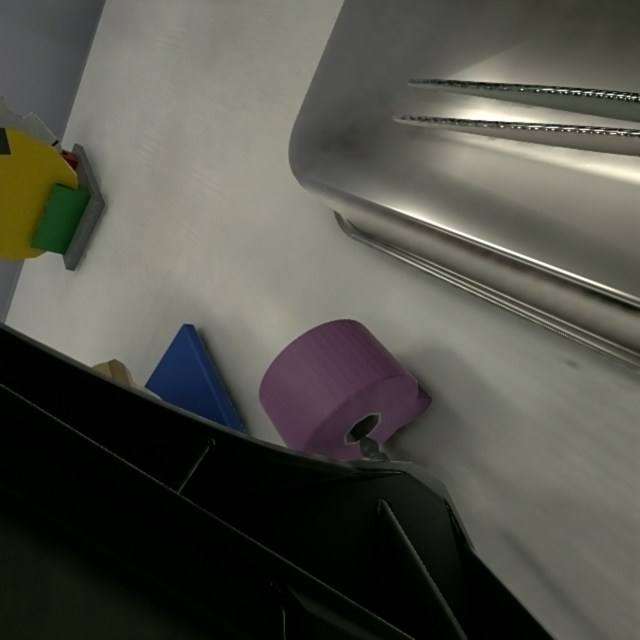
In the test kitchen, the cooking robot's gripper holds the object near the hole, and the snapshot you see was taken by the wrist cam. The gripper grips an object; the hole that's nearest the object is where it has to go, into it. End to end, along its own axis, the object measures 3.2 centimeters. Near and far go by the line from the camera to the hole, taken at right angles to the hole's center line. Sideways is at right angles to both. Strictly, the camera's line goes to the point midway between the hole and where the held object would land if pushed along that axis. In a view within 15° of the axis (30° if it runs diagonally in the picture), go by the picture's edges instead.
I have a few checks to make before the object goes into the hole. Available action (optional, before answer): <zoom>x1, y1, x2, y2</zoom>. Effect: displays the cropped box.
<zoom>300, 390, 400, 490</zoom>
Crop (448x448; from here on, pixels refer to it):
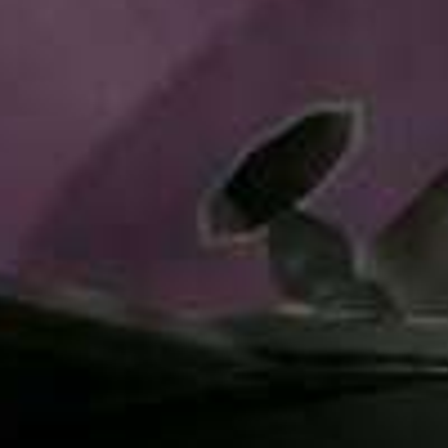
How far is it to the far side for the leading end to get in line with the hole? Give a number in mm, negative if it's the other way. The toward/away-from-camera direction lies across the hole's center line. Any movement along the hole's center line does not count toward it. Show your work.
Leading end at (279, 216), hole at (281, 174)
Gap along the axis ≈ 3.8 mm
Pushed straight in, it lands at (247, 174)
Its miss has a component of 20.9 px to the near side
Scale that way ≈ 5.47 px/mm
Offset = 20.9 / 5.47 = 3.8 mm
So: 3.8
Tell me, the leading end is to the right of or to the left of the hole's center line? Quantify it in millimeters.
1.9 mm left
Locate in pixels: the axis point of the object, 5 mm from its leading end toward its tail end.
(321, 274)
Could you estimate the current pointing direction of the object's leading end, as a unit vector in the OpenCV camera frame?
[-0.51, -0.61, 0.61]
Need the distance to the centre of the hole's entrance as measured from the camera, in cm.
14.3 cm
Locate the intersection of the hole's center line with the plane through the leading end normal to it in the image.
(312, 214)
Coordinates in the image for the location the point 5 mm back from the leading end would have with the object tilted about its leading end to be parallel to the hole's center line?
(322, 273)
